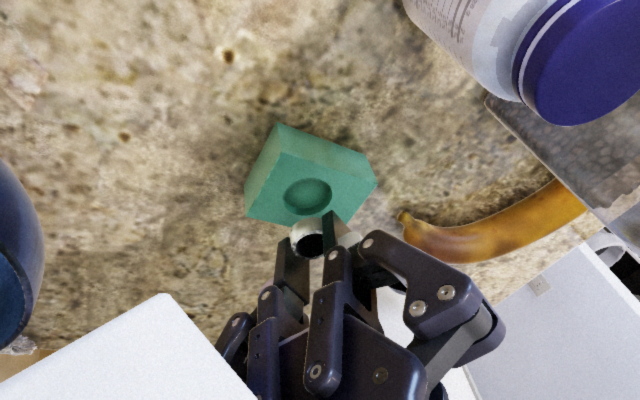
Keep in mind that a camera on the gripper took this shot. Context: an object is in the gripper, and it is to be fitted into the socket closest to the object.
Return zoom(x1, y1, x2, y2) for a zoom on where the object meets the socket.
zoom(250, 150, 360, 260)
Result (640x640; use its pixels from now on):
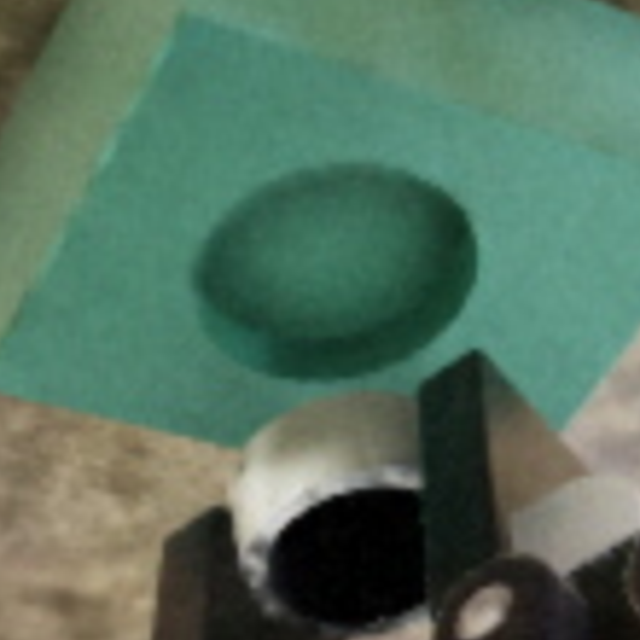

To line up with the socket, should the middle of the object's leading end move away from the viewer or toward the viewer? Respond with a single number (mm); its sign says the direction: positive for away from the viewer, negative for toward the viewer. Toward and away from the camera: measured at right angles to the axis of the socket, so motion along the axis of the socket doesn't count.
-8

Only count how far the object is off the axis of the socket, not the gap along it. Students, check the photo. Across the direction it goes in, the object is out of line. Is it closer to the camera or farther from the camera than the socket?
Farther

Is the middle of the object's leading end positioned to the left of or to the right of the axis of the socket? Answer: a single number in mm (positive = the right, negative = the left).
-3

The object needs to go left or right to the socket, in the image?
Right

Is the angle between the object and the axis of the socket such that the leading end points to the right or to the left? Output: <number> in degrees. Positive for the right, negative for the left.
0

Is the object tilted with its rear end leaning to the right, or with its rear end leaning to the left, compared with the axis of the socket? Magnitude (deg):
0°
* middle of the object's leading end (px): [350, 476]
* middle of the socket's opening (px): [335, 277]
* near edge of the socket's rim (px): [311, 167]
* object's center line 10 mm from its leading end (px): [366, 552]
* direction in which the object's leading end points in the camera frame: [-0.17, -0.66, 0.73]
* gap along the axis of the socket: 20 mm
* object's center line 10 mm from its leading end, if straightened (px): [367, 553]
